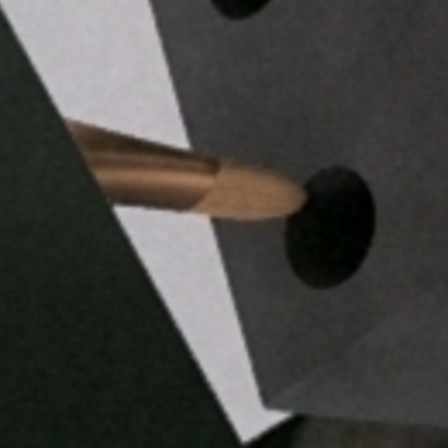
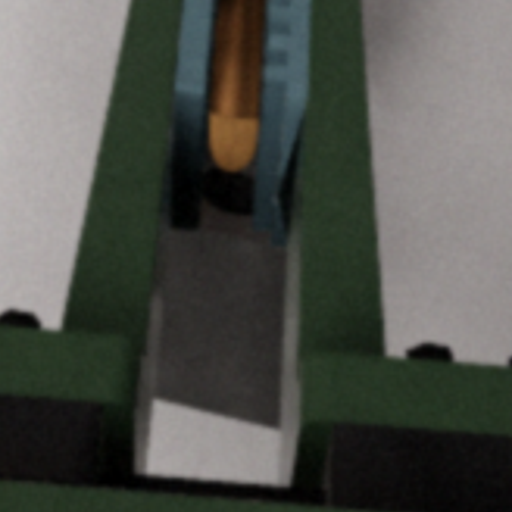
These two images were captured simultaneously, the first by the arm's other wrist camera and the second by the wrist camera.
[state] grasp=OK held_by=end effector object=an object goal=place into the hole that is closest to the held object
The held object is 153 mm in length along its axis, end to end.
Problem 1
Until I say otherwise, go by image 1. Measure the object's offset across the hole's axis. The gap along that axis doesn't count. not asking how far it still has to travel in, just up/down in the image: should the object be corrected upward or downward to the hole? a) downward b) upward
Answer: a
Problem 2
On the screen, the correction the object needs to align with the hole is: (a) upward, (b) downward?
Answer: (b) downward
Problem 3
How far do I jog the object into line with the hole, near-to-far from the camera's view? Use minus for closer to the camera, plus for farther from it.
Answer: -2 mm
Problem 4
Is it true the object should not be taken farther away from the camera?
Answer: Yes
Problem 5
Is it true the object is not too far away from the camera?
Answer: No
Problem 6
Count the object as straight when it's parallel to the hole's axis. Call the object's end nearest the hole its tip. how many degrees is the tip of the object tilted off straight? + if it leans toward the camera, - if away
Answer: +15°
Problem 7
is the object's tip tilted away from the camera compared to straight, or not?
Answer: no
